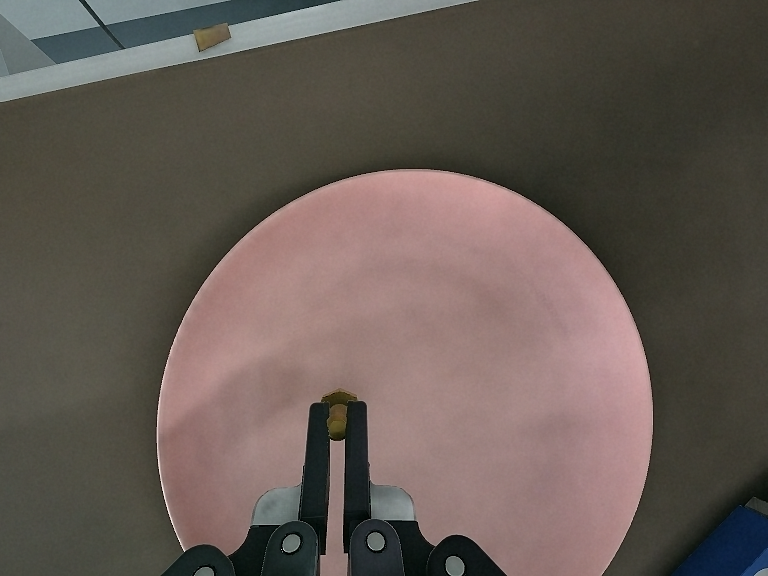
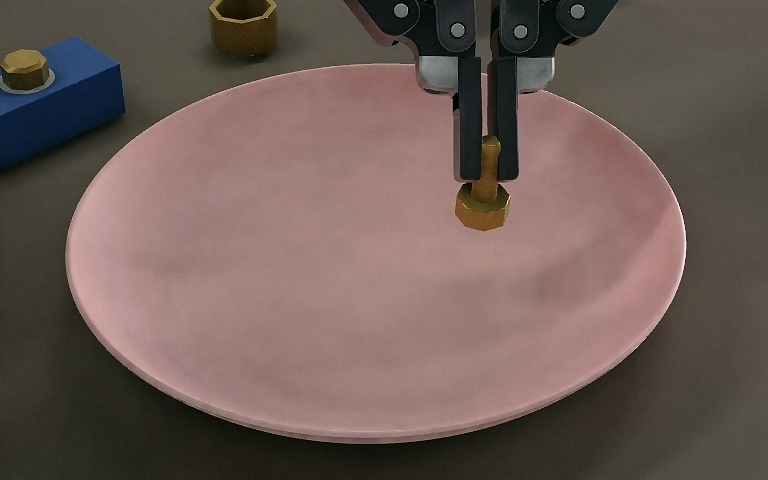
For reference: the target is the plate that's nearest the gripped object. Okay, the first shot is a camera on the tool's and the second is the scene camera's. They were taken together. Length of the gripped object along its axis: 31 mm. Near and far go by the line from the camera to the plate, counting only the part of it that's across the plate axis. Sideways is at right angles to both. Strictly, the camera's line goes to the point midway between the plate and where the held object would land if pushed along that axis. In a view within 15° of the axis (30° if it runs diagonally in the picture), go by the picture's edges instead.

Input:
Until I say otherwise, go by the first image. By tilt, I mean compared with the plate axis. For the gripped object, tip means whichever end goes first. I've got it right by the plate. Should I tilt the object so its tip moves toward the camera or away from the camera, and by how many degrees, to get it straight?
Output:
Tip toward the camera, 5°

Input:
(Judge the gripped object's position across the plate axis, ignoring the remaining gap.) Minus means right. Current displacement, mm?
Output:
28.1 mm

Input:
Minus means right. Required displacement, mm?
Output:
-28.1 mm

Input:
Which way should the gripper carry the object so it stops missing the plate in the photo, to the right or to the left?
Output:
It should carry it to the right.

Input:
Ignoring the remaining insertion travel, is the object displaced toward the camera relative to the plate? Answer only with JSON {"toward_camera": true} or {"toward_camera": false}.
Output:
{"toward_camera": true}

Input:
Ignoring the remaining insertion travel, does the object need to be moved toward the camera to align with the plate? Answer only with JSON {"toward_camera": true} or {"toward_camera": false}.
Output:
{"toward_camera": false}
